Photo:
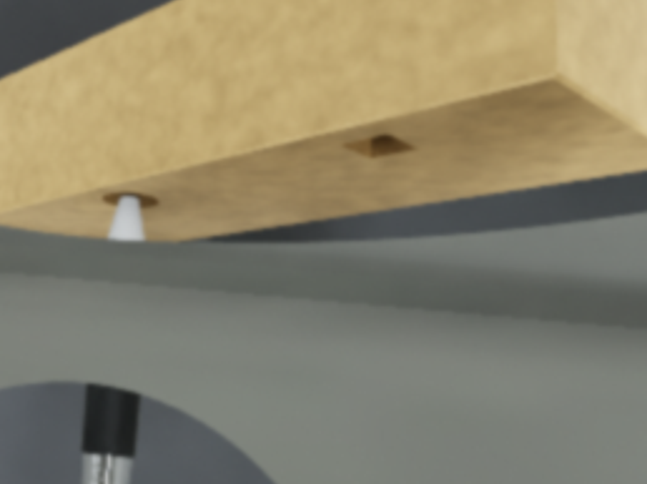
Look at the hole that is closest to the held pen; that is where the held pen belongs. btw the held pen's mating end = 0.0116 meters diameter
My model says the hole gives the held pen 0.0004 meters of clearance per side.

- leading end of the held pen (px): (129,197)
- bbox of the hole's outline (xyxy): [102, 192, 159, 207]
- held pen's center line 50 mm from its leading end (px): (109,438)
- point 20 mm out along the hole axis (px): (123,291)
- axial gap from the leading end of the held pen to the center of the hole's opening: 0.3 mm
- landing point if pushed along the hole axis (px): (129,196)
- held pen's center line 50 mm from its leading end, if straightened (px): (110,438)
